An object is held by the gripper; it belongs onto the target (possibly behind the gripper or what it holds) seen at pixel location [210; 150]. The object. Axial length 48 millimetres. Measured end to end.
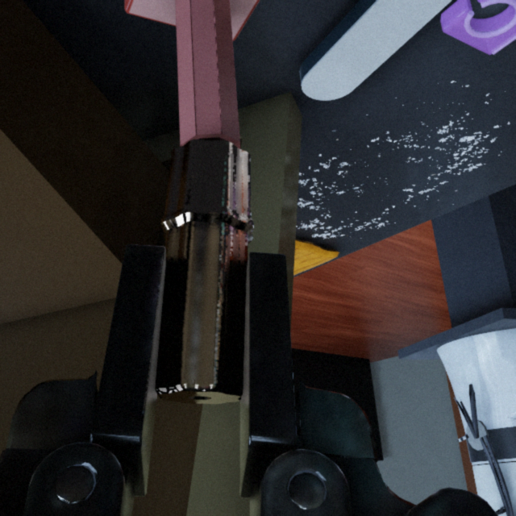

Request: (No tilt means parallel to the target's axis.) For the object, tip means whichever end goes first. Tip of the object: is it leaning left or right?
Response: Right.
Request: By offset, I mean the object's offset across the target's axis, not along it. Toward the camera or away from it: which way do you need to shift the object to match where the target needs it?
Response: Away
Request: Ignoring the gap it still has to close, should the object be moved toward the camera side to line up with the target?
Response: No
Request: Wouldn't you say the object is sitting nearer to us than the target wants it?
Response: Yes
